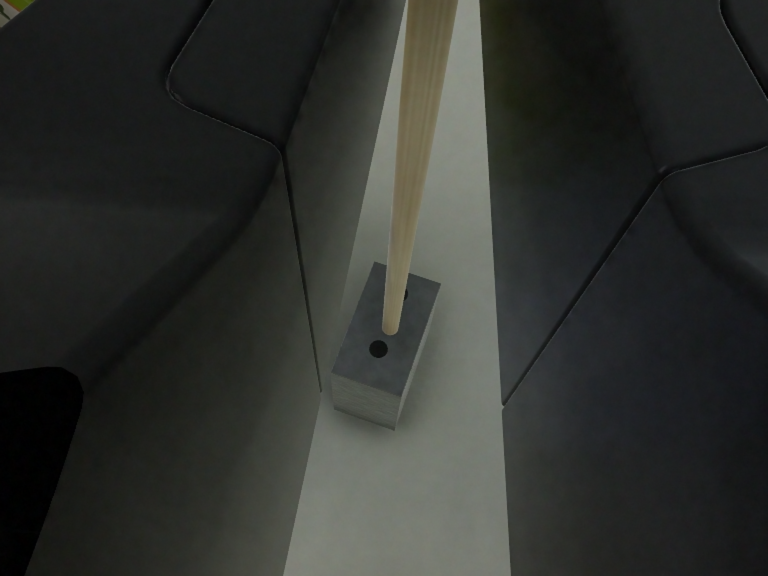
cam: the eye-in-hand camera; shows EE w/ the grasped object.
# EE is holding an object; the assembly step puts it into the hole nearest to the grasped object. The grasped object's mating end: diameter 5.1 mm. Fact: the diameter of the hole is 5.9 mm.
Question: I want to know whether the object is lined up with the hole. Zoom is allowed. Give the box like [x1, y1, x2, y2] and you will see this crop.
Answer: [310, 290, 410, 390]
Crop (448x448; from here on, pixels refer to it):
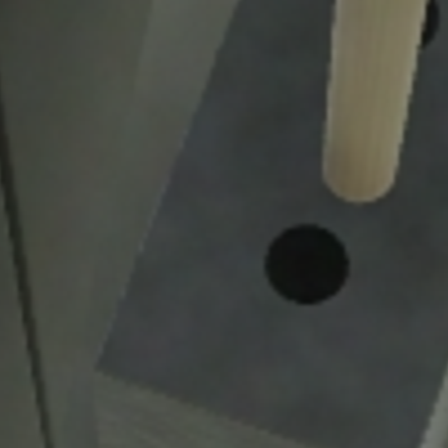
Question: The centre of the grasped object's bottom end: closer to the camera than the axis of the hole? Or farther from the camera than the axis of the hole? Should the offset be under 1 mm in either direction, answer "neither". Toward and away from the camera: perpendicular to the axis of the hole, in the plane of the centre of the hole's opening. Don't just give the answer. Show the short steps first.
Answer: Lower end at (358, 169), hole at (306, 264)
Gap along the axis ≈ 9.1 mm
Pushed straight in, it lands at (353, 214)
Its miss has a component of 54.6 px farther from the camera
Scale that way ≈ 13.43 px/mm
Offset = 54.6 / 13.43 = 4.1 mm
Answer: farther
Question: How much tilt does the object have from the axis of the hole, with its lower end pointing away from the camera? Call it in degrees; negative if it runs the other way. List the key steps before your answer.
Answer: If it were straight, the object would be seen about 20° from end-on
It's seen about 15° from end-on
Its tail end leans 20 - 15 = 5° closer to the camera, so its lower end points farther from the camera
Answer: 5
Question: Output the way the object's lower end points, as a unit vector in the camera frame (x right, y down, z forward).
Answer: [-0.03, 0.30, 0.95]
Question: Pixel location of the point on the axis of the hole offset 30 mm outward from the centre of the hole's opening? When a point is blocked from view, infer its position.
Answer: (320, 109)
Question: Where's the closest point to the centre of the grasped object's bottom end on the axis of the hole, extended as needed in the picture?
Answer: (310, 221)
